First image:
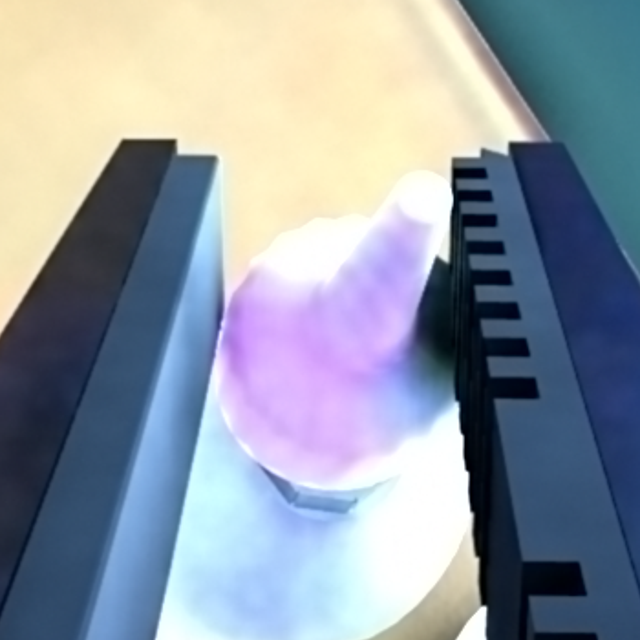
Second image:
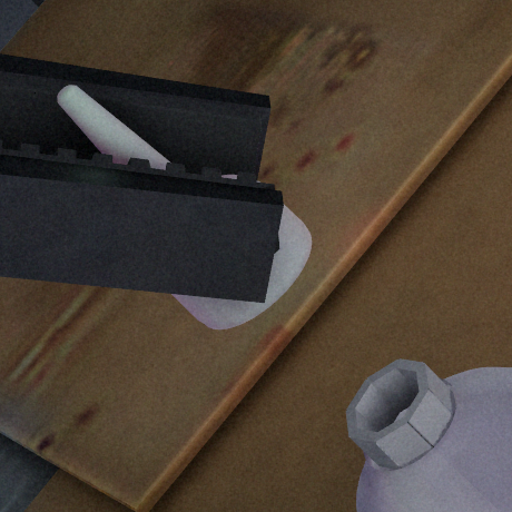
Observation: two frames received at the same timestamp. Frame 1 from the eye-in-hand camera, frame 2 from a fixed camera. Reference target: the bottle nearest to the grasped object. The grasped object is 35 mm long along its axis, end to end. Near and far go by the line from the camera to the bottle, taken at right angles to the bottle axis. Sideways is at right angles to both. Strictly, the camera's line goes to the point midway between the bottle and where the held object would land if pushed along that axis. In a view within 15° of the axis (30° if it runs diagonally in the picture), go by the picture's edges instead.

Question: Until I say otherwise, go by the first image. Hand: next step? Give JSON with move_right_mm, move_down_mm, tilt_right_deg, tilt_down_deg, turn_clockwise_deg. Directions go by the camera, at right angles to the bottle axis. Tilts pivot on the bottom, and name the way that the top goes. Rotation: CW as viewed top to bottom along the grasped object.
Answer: {"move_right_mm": 2.6, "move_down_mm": -1.6, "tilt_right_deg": -1, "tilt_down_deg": -1, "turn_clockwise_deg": 0}
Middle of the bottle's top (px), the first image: (334, 426)
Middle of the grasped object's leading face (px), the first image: (330, 372)
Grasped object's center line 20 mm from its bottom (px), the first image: (371, 286)
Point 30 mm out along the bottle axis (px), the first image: (381, 321)
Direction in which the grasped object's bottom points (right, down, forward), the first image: [-0.12, 0.39, 0.91]
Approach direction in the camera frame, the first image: [-0.10, 0.40, 0.91]
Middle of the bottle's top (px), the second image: (386, 399)
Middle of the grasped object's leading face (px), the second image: (259, 279)
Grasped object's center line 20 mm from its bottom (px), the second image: (151, 173)
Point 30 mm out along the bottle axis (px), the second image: (235, 245)
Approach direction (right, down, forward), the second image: [0.55, 0.62, 0.56]
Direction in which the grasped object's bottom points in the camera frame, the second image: [0.56, 0.61, 0.57]
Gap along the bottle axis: 22.8 mm
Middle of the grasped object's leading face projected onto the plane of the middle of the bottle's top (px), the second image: (372, 393)
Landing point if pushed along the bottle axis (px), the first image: (303, 444)
